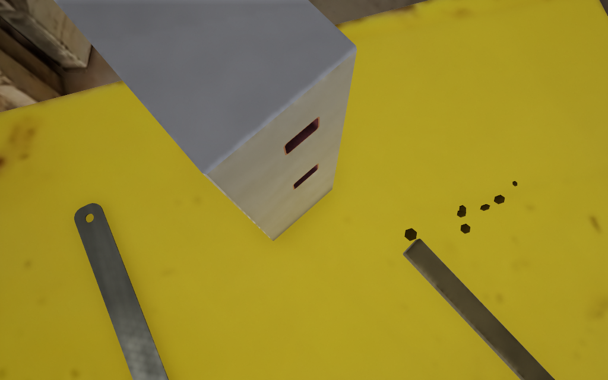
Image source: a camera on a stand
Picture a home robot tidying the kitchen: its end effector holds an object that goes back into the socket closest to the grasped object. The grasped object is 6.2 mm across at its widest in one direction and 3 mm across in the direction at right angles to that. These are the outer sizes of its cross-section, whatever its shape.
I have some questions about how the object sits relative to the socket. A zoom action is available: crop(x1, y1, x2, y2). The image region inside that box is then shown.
crop(200, 30, 540, 370)
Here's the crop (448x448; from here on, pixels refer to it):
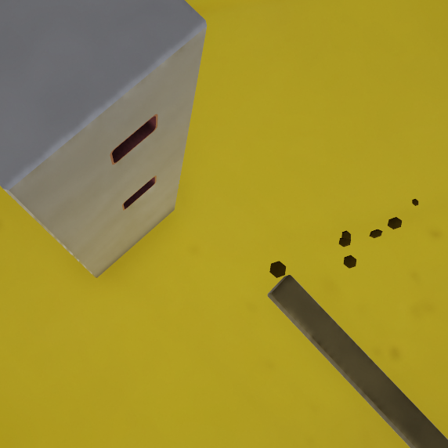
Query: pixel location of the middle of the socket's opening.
(139, 193)
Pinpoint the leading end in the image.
(277, 284)
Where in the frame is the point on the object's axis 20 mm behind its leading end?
(346, 357)
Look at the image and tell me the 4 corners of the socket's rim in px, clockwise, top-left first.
(123, 203), (154, 176), (154, 183), (124, 209)
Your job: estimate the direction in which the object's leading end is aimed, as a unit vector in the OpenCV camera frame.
[-0.68, -0.73, 0.11]
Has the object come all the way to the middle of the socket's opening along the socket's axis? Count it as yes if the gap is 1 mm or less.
no
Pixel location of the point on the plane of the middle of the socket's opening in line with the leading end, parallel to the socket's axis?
(165, 166)
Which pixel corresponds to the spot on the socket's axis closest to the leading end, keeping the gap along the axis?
(247, 310)
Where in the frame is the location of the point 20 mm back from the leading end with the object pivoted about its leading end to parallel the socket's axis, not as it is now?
(348, 358)
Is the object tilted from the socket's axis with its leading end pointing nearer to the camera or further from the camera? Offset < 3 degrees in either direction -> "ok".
nearer
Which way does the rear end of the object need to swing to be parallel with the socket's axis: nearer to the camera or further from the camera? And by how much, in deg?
5 degrees nearer
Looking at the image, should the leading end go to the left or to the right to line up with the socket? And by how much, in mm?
8.4 mm left
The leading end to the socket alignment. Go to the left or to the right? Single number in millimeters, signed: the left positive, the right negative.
8.4
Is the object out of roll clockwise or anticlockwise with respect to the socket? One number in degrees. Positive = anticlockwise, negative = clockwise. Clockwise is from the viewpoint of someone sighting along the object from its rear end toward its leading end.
-9
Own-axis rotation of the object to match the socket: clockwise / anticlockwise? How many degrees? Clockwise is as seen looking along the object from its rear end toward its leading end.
9 degrees anticlockwise
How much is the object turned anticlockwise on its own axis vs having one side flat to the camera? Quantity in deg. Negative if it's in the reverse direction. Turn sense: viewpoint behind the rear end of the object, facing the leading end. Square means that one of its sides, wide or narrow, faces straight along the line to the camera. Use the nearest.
-22
